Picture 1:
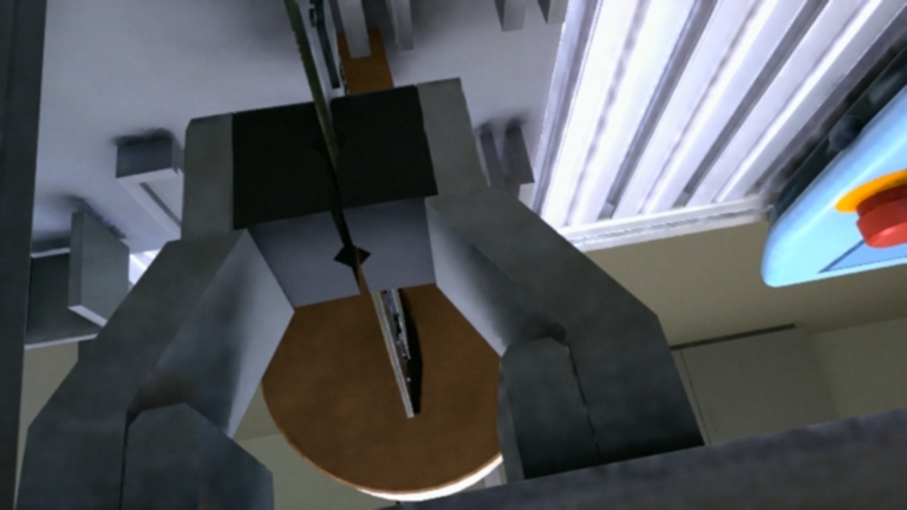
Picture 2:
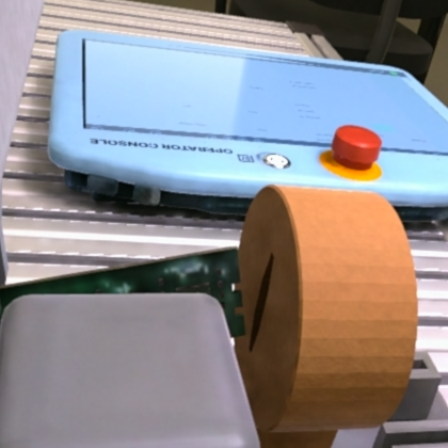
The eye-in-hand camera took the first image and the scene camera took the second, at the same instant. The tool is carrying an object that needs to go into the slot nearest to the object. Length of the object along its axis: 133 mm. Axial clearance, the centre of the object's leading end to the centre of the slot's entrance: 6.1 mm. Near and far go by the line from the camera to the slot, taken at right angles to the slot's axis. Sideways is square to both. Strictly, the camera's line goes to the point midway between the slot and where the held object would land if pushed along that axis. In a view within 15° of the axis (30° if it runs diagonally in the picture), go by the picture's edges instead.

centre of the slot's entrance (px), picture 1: (403, 339)
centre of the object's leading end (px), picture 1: (402, 351)
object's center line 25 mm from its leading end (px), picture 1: (383, 283)
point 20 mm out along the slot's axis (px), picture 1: (394, 311)
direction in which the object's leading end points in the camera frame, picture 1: [0.07, 0.60, 0.80]
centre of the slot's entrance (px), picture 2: (260, 304)
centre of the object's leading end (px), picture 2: (241, 292)
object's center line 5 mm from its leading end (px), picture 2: (222, 295)
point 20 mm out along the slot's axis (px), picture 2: (185, 303)
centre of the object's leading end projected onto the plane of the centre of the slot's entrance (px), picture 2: (264, 292)
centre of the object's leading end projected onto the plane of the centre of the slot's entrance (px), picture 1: (404, 358)

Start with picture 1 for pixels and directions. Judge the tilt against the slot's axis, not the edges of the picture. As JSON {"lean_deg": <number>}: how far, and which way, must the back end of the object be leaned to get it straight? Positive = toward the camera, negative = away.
{"lean_deg": 14}

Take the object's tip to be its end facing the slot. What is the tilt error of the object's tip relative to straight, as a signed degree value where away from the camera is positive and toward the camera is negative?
-14°

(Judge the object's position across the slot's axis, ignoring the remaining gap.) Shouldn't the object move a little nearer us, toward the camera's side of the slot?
No

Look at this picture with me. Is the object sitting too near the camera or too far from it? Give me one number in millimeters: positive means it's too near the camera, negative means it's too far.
+4.1 mm
